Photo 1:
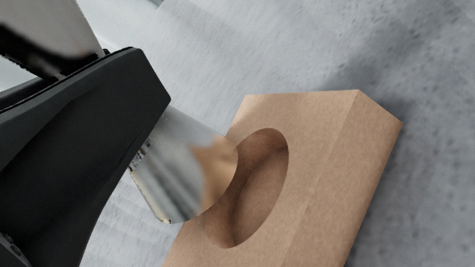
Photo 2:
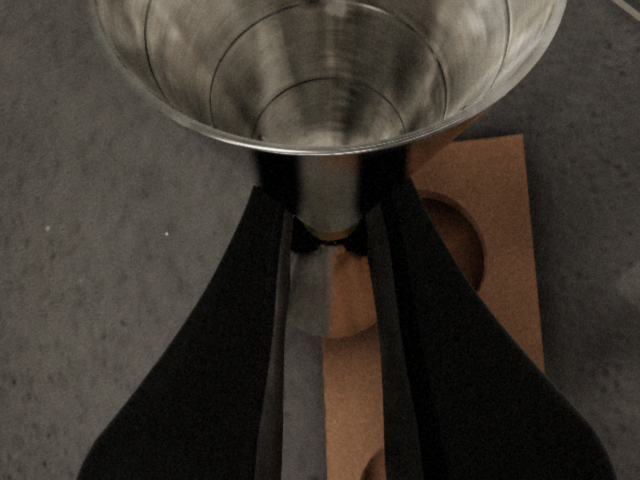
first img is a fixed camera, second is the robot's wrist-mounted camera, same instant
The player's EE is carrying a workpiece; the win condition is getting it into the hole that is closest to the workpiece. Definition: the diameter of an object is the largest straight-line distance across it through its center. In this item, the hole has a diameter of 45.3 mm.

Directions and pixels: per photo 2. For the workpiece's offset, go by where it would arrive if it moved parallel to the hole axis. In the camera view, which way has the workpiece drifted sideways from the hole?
To the left

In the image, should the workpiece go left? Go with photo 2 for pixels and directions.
No

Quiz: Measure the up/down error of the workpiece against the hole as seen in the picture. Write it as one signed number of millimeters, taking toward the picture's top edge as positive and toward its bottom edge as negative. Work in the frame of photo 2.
-5.0 mm

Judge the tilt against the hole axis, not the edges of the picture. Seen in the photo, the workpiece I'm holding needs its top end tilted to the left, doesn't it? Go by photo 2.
Yes

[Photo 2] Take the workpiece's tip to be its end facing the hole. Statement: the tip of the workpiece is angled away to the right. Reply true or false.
false

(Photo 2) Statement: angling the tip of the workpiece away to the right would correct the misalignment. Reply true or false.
true

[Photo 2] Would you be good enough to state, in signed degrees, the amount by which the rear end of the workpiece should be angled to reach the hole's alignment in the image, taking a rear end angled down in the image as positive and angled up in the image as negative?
+13.8°

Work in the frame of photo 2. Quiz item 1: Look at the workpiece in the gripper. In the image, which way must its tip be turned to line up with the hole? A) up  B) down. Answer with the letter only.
A

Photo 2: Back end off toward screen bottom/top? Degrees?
Toward screen top, 13.8°
